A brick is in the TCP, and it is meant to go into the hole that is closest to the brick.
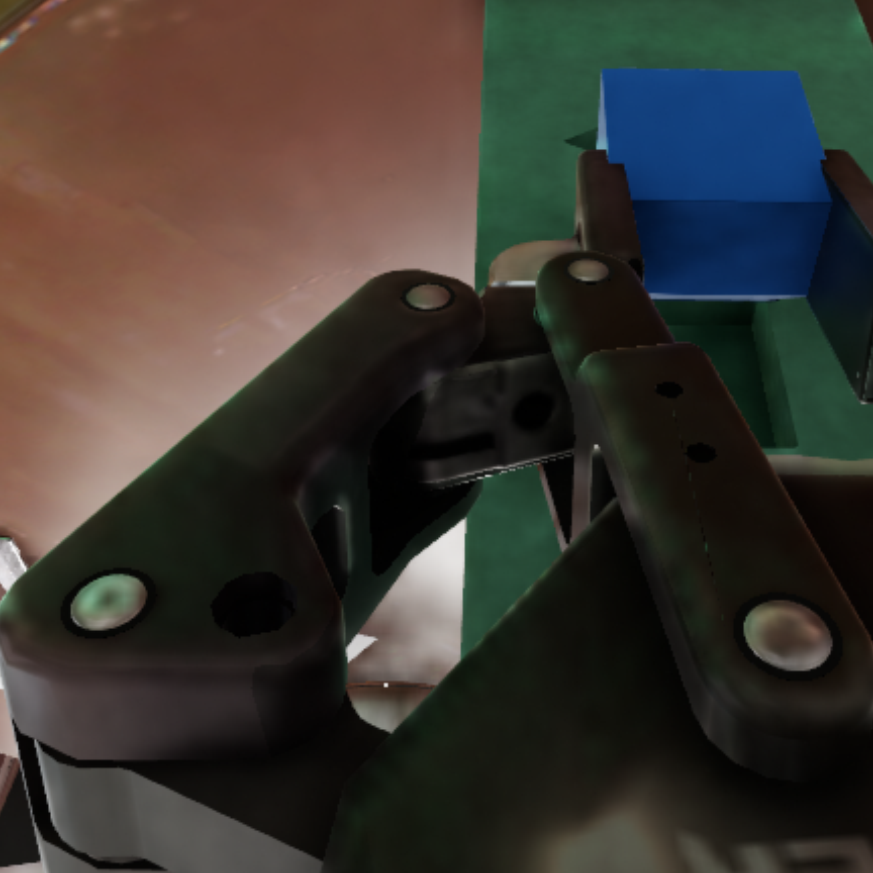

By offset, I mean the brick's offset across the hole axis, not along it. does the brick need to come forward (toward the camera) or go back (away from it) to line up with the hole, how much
forward, 3.8 mm
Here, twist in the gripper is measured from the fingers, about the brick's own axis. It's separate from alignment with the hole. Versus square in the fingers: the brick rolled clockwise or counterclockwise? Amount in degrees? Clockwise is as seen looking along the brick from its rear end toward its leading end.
Clockwise, 1.3°
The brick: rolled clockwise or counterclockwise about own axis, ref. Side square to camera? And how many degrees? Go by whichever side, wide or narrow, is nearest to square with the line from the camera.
Counterclockwise, 12.0°
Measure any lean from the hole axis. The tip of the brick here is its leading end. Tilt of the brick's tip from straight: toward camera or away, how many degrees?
Toward, 3.3°
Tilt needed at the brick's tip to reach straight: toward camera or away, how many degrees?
Away, 3.3°
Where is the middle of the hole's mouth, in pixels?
x=675, y=357
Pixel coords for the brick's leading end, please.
x=695, y=242
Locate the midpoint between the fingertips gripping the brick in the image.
x=704, y=200
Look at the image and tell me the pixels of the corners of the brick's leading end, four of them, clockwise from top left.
x=607, y=186, x=765, y=188, x=793, y=306, x=616, y=304
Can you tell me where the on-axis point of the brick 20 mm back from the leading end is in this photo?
x=709, y=149
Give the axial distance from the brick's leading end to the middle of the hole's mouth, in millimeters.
26.3 mm
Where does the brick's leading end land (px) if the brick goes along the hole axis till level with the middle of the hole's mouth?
x=680, y=341
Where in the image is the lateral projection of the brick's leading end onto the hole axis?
x=690, y=259
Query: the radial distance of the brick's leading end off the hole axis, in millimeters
3.8 mm
